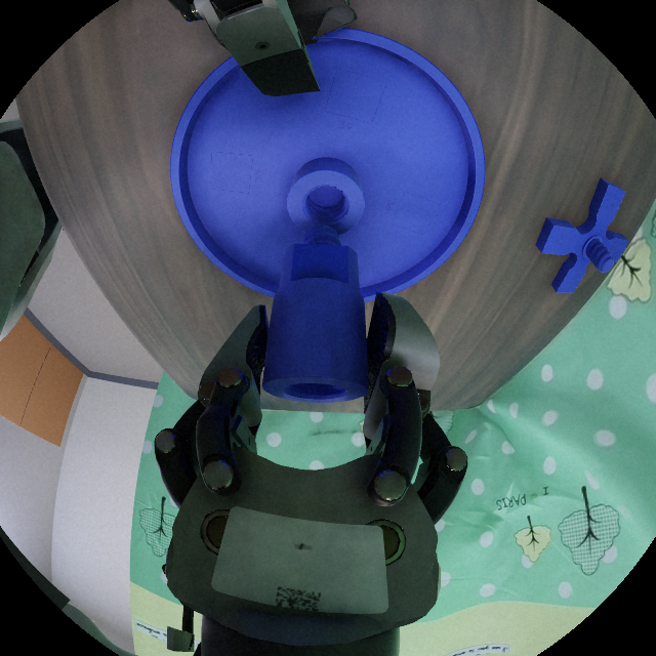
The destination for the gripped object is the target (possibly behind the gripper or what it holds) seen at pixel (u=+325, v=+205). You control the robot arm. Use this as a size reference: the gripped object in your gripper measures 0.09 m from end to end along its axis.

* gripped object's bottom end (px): (322, 235)
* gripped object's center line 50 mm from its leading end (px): (318, 307)
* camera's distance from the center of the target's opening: 15.4 cm
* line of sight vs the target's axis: 27°
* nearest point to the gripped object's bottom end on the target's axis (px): (325, 209)
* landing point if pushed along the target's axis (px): (322, 230)
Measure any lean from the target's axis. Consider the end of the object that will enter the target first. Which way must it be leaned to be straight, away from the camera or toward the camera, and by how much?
Away from the camera, 9°
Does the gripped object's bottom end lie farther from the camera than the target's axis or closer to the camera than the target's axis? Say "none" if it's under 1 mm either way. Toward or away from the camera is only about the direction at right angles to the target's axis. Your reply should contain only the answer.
farther
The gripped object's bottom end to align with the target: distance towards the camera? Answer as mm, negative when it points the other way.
+17.1
